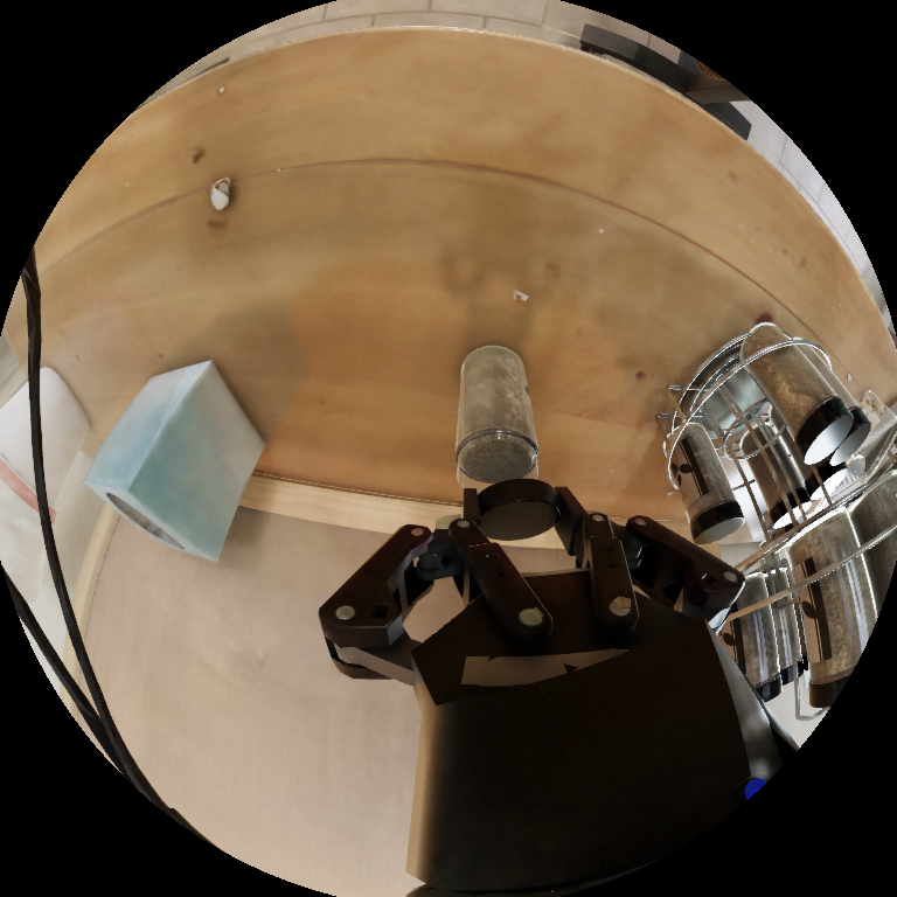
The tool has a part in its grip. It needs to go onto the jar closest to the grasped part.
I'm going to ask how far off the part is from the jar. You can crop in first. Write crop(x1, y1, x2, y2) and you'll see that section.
crop(430, 390, 630, 590)
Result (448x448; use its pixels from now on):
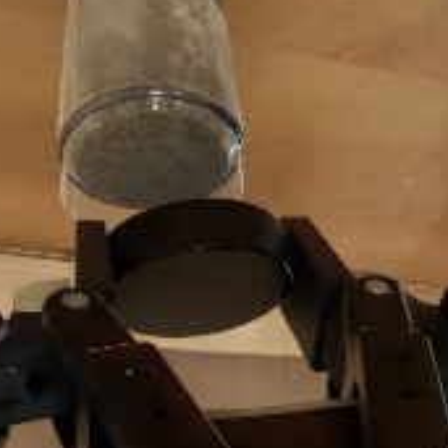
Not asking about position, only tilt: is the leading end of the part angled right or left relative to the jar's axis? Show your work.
Leading end at (191, 252)
10 mm back along its center line: (196, 289)
If it were straight, that would be at (193, 289)
The difference has a component of 3.0 px right
At about 4.36 px/mm, that's 3.0 / 4.36 = 0.7 mm
Its back end leans asin(0.7 / 10) = 4° that way, so its leading end points left
=> Left
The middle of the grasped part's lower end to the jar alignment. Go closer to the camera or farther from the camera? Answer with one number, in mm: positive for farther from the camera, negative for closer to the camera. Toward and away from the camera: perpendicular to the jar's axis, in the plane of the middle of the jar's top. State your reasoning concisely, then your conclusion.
Leading end at (191, 252), jar at (152, 196)
Gap along the axis ≈ 3.5 mm
Pushed straight on, it lands at (190, 239)
Its miss has a component of 44.6 px farther from the camera
Scale that way ≈ 2.39 px/mm
Offset = 44.6 / 2.39 = 18.7 mm
=> -18.7
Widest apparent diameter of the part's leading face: 188 px
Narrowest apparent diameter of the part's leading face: 96 px
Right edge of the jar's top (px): (244, 191)
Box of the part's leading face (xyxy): [97, 196, 284, 296]
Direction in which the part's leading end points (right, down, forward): [0.00, -0.76, 0.66]
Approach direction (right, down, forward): [0.07, -0.76, 0.64]
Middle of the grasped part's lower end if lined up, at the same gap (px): (152, 210)
